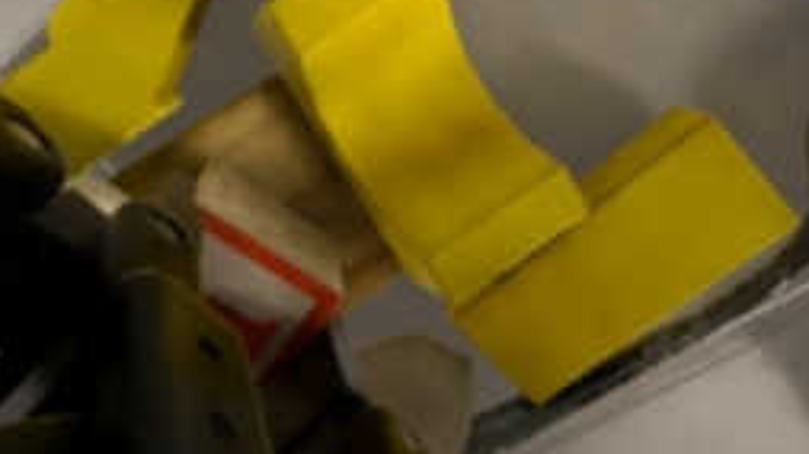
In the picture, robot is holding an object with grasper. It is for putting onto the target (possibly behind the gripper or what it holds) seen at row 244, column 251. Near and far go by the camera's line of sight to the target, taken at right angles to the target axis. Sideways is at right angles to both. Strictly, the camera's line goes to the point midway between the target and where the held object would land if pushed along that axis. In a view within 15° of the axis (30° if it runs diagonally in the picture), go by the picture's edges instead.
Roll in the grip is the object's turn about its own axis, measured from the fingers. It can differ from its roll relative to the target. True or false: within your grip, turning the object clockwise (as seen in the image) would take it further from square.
False

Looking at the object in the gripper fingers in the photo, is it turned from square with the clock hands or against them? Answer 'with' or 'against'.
against

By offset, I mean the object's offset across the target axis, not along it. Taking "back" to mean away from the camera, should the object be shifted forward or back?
forward

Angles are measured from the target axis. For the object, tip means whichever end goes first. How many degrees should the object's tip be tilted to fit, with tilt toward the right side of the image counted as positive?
4°

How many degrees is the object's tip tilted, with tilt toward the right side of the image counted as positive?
-4°

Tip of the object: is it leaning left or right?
Left.

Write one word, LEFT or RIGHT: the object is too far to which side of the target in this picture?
LEFT

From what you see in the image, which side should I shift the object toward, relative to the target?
The right

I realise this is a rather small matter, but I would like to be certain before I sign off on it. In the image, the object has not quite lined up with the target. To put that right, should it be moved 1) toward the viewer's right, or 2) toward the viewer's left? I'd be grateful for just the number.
1
